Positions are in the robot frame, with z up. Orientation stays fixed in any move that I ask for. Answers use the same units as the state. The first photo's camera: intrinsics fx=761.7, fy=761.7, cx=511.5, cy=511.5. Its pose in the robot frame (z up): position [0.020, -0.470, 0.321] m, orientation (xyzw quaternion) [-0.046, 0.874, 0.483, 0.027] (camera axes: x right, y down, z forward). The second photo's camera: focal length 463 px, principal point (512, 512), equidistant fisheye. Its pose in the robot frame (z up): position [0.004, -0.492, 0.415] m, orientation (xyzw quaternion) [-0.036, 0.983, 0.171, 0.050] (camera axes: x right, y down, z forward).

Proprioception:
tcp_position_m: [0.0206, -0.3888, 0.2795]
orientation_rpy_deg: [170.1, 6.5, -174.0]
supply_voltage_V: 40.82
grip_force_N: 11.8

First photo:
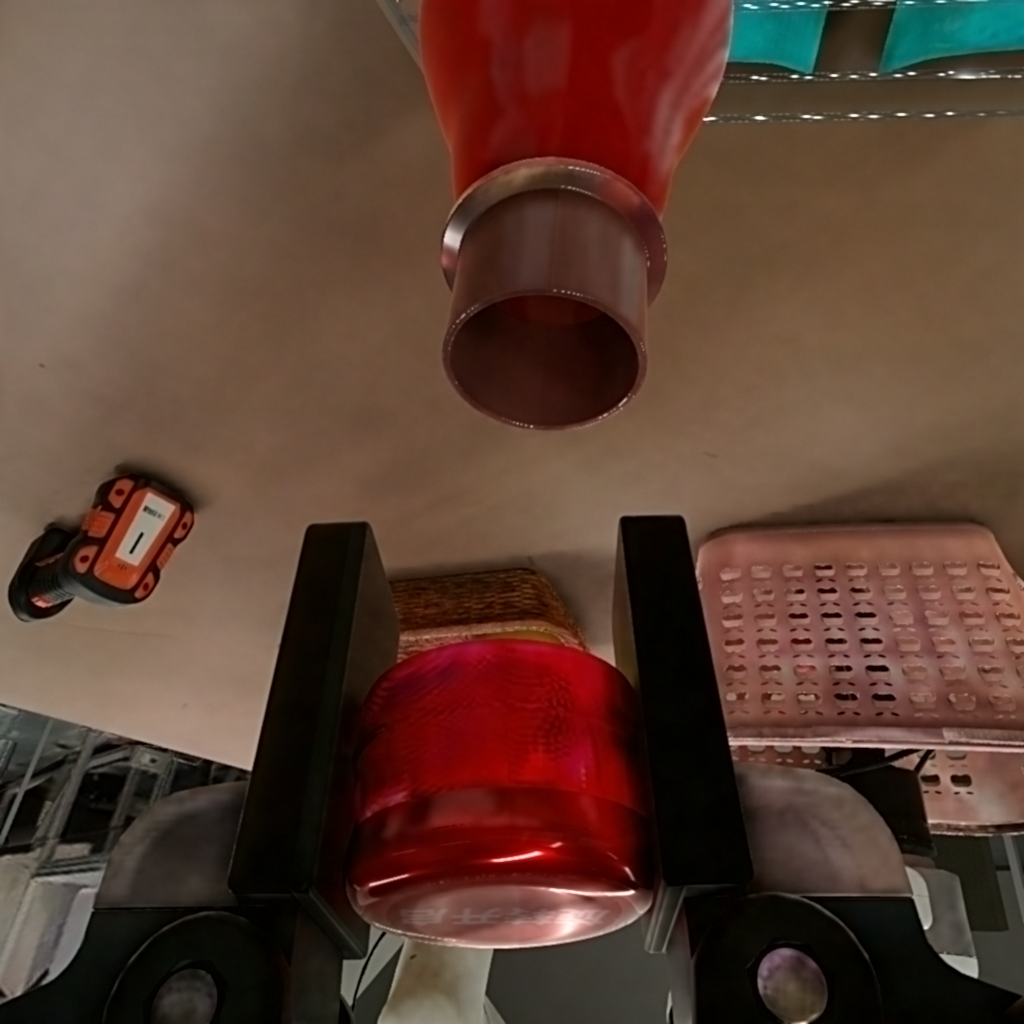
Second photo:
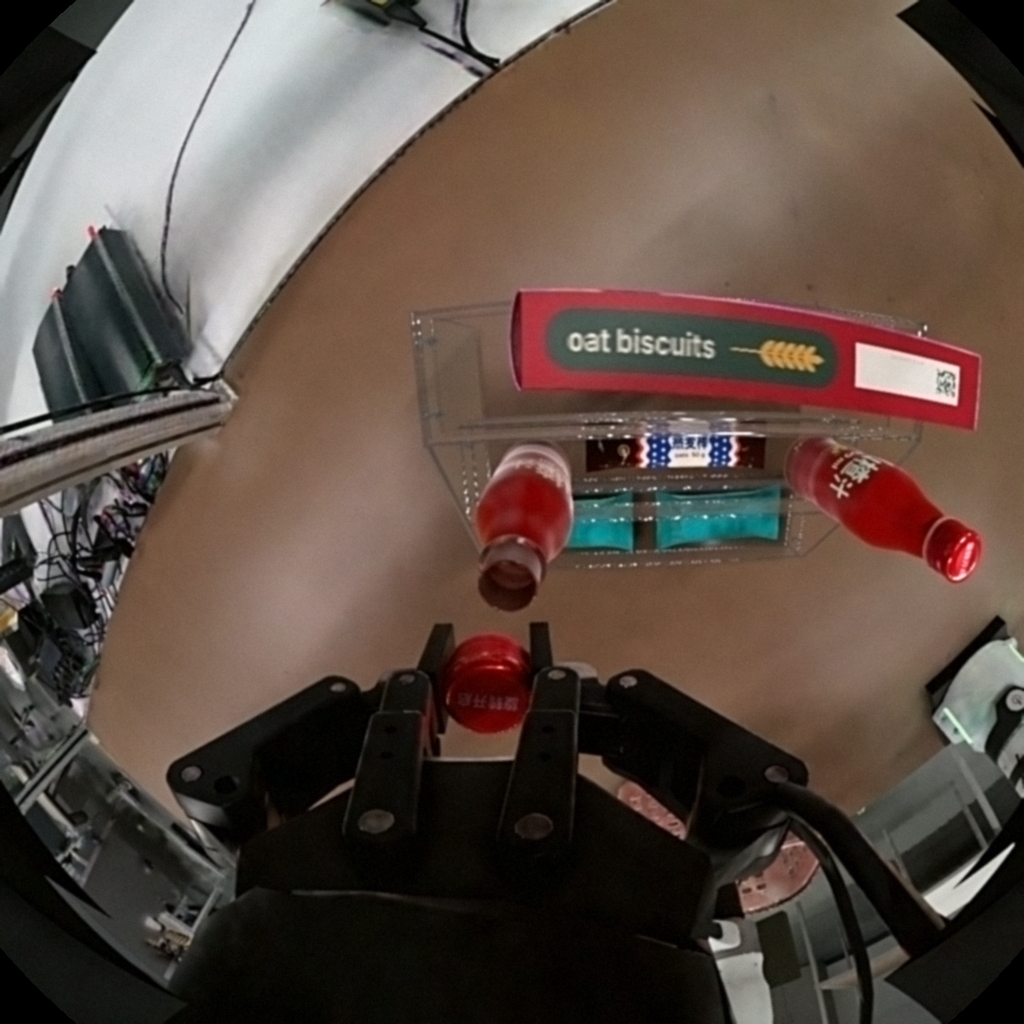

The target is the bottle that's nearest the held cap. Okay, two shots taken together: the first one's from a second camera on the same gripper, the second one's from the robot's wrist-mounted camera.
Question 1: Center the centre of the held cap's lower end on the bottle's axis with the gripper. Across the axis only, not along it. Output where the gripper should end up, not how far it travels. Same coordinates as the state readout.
[0.0199, -0.4005, 0.2795]

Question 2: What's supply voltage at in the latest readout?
40.82 V
